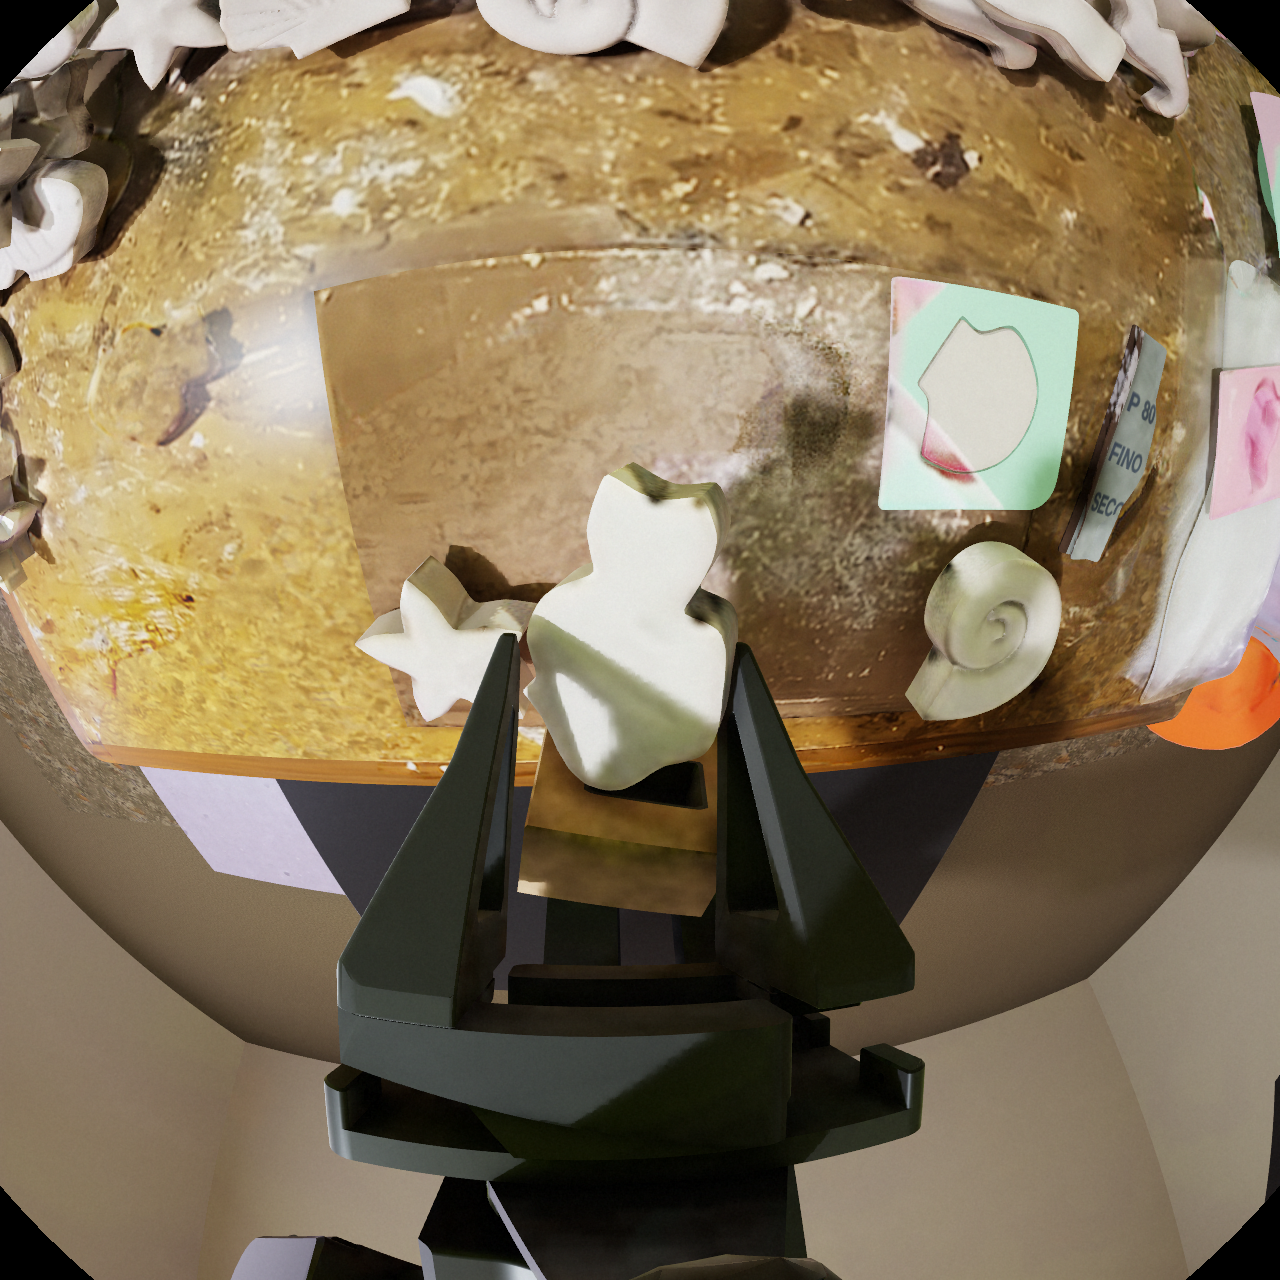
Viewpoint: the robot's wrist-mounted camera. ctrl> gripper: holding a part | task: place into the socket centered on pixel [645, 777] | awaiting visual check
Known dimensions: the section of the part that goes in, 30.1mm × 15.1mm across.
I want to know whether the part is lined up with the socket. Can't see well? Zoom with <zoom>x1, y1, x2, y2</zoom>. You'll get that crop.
<zoom>330, 310, 880, 860</zoom>
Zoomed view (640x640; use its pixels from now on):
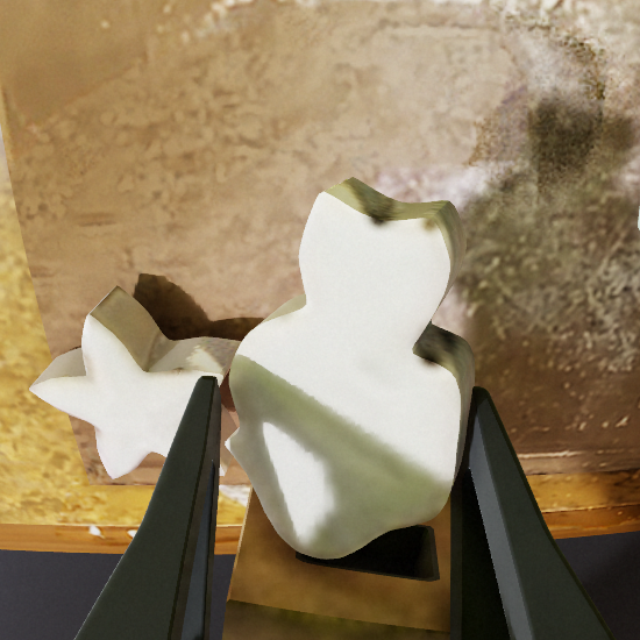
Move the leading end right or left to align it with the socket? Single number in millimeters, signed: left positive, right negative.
-13.1
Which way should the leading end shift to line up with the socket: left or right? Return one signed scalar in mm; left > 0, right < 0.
-13.1
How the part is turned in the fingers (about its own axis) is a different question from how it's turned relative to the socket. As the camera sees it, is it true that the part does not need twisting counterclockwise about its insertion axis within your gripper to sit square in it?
No
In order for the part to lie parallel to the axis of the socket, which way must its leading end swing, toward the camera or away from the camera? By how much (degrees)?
toward, 1°
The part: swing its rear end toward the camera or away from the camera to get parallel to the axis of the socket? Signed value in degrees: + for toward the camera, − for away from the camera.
-1
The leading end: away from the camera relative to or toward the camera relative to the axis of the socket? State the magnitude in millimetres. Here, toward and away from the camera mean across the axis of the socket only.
toward, 6.2 mm
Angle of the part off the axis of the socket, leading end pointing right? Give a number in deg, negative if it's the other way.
-1
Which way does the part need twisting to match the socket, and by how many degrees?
Counterclockwise, 21°
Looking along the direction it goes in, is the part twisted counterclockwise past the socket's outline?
No.
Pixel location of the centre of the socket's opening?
(367, 543)
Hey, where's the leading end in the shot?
(312, 534)
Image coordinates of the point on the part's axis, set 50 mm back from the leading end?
(359, 356)
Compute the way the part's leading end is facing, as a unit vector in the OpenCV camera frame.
[-0.22, 0.81, 0.55]
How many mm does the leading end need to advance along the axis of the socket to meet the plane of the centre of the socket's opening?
4.0 mm
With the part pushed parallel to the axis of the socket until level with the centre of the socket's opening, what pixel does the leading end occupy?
(309, 546)
